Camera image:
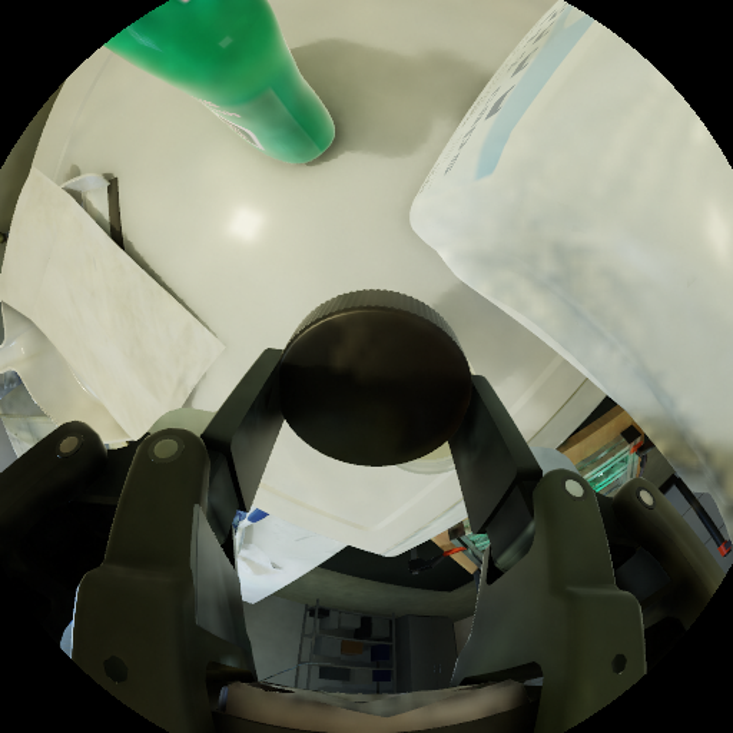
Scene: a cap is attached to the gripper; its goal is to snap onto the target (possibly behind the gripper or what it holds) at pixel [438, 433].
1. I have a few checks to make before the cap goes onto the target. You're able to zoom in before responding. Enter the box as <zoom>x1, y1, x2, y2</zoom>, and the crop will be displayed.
<zoom>70, 140, 520, 590</zoom>
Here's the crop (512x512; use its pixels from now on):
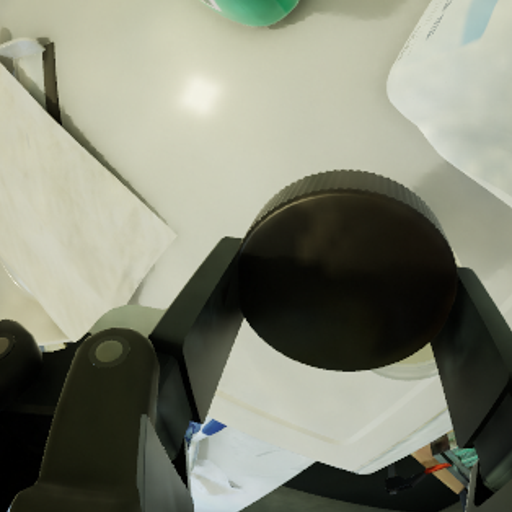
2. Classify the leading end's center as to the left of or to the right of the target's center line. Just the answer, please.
left
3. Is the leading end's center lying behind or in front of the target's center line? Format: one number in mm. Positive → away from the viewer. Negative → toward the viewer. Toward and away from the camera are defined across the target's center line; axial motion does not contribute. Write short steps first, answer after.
Leading end at (346, 268), target at (419, 334)
Gap along the axis ≈ 6.8 mm
Pushed straight on, it lands at (346, 256)
Its miss has a component of 90.8 px toward the viewer
Scale that way ≈ 2.84 px/mm
Offset = 90.8 / 2.84 = 32.0 mm
=> -32.0
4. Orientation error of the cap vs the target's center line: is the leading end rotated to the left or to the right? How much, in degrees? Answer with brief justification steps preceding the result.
Leading end at (346, 268)
10 mm back along its center line: (344, 292)
If it were straight, that would be at (346, 289)
The difference has a component of 2.4 px to the left
At about 4.42 px/mm, that's 2.4 / 4.42 = 0.5 mm
Its back end leans asin(0.5 / 10) = 3° that way, so its leading end points to the right
=> right, 3 deg
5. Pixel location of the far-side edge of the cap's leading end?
(365, 339)
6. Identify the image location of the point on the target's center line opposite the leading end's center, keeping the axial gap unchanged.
(423, 348)
